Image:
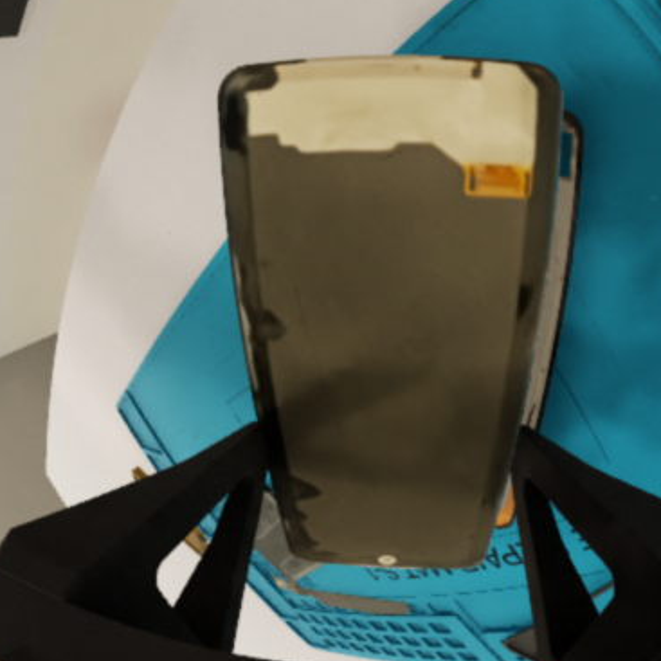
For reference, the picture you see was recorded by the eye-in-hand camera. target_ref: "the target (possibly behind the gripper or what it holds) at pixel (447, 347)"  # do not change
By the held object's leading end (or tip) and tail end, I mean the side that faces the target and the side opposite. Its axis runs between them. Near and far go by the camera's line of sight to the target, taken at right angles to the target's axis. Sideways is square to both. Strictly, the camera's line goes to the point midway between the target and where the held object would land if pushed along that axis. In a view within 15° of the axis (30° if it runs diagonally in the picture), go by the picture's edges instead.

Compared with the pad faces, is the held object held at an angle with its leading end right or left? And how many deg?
Unclear from this view: somewhere between 15° left and 23° right. A closer look or another angle would help.

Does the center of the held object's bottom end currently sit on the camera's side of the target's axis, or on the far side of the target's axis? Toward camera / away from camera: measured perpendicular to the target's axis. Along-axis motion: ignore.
camera's side

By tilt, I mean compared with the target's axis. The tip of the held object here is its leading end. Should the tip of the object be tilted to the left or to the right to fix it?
The tip should be tilted to the right.

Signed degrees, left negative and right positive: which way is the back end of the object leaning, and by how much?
+22°

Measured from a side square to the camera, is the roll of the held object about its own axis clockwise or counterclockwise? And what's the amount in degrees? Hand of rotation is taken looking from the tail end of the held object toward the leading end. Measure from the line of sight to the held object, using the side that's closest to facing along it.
4° counterclockwise

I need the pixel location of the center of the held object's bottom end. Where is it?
(388,401)

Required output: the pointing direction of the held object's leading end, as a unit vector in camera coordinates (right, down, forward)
[0.06, -0.41, 0.91]

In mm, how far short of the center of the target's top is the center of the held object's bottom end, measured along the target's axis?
44.0 mm

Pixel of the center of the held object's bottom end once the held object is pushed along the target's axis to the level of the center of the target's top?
(450,335)

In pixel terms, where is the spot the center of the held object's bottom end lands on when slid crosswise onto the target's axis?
(386,415)

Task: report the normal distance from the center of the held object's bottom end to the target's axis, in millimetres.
4.5
